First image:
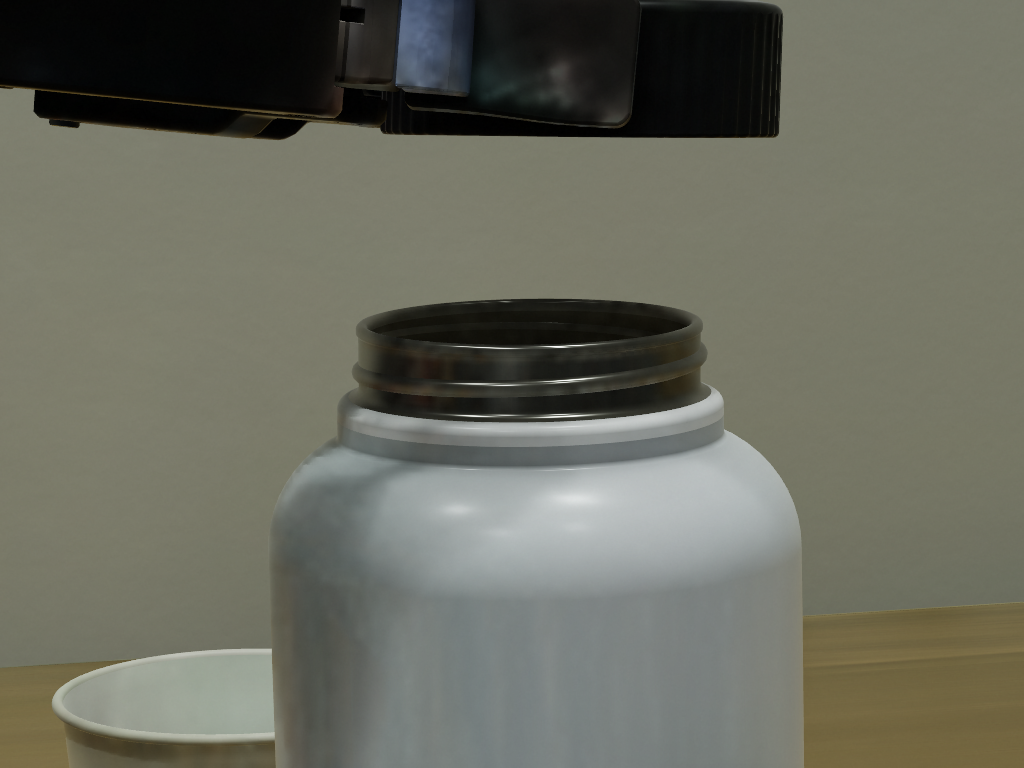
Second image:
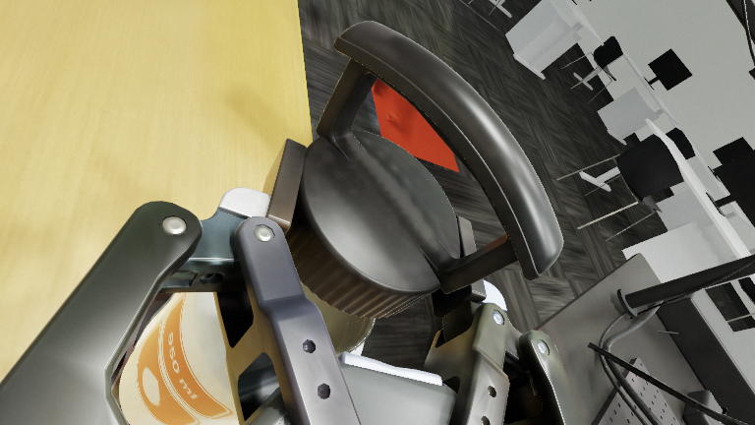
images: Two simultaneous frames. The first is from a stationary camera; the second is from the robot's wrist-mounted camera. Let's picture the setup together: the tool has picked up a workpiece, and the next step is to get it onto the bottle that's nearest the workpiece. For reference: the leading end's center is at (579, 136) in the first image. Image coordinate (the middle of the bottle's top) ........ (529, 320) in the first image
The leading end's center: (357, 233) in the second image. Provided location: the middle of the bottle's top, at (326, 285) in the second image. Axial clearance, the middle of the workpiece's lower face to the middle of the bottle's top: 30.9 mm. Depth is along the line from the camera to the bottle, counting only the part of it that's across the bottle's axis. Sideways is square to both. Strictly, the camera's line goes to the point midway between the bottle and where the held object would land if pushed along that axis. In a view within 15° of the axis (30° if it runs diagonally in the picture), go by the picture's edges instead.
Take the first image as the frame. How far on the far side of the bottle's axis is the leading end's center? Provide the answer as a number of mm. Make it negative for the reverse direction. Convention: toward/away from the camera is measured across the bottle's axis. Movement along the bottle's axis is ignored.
5.8
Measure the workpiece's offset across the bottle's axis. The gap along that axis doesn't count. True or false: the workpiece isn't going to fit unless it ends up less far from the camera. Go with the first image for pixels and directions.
True
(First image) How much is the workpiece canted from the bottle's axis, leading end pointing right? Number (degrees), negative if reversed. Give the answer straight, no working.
-1
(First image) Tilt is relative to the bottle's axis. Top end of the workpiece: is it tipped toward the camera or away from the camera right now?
away
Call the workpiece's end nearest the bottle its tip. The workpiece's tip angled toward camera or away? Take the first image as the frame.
toward
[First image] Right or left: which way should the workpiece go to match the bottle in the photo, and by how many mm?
Left, 8.9 mm
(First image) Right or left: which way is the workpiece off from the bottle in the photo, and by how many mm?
Right, 8.9 mm
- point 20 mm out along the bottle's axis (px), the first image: (527, 204)
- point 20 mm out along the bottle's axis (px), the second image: (352, 268)
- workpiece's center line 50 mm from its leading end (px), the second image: (440, 155)
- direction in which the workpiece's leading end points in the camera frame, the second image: [-0.54, 0.51, 0.67]
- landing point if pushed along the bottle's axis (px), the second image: (317, 263)
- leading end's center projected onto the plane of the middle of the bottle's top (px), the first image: (581, 315)
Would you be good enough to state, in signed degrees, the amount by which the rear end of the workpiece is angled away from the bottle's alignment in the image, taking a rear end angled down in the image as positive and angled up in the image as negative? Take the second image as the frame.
-4°
